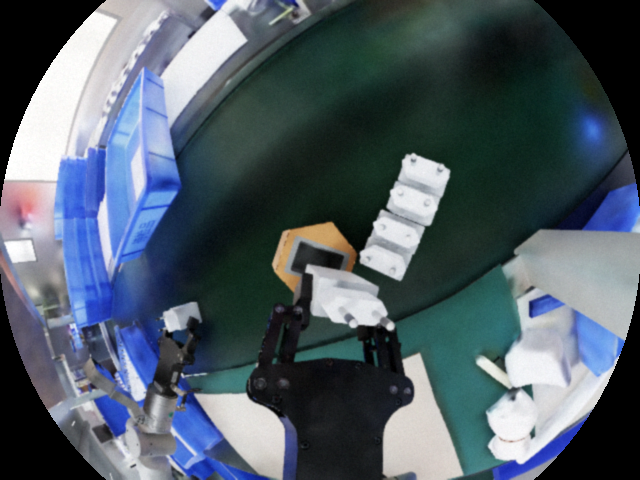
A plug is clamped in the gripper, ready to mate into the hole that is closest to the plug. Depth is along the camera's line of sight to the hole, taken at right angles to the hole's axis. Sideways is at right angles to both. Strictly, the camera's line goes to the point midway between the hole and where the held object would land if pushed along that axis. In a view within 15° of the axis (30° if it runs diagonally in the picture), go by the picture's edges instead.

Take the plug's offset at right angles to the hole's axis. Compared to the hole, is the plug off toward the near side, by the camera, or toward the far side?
Toward the far side, 13 mm.
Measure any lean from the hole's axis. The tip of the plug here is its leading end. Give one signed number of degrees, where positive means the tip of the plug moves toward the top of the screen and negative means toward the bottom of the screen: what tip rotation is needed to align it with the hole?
-3
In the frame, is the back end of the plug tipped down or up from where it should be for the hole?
down
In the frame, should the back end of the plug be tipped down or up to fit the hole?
up
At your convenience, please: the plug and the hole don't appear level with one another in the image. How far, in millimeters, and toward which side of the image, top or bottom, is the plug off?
Toward the bottom, 10 mm
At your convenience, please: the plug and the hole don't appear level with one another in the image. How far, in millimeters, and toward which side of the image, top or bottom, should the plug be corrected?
Toward the top, 10 mm
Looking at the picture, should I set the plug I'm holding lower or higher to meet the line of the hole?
higher
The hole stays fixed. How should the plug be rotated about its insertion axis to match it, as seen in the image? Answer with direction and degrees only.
clockwise 7 degrees
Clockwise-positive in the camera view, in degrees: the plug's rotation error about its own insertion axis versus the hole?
-7°
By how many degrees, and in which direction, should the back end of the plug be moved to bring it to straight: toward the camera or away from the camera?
2°, away from the camera
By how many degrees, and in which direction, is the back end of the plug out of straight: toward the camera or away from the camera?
2°, toward the camera
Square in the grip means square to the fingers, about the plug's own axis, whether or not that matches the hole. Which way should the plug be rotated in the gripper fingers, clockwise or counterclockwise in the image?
Clockwise
